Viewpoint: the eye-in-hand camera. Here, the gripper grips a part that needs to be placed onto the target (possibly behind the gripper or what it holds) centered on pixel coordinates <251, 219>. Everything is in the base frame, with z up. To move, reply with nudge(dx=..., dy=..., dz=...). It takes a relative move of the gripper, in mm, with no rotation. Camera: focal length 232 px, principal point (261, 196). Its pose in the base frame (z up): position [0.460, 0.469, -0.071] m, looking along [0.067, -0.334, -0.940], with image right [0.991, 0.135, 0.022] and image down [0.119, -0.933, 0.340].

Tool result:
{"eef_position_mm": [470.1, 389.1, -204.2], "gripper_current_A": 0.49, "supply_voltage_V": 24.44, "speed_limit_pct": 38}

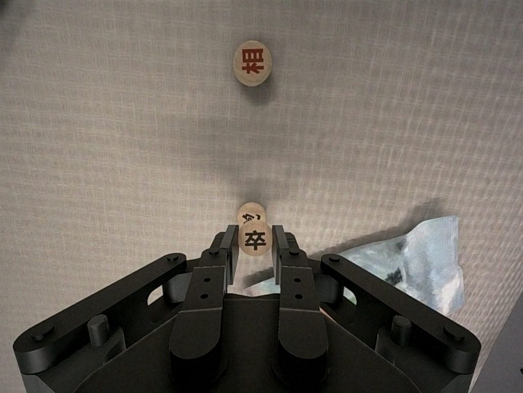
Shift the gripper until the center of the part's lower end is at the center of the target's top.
nudge(dx=-3.0, dy=-2.8, dz=-30.5)

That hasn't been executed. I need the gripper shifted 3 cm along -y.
nudge(dx=0.0, dy=-30.0, dz=0.0)
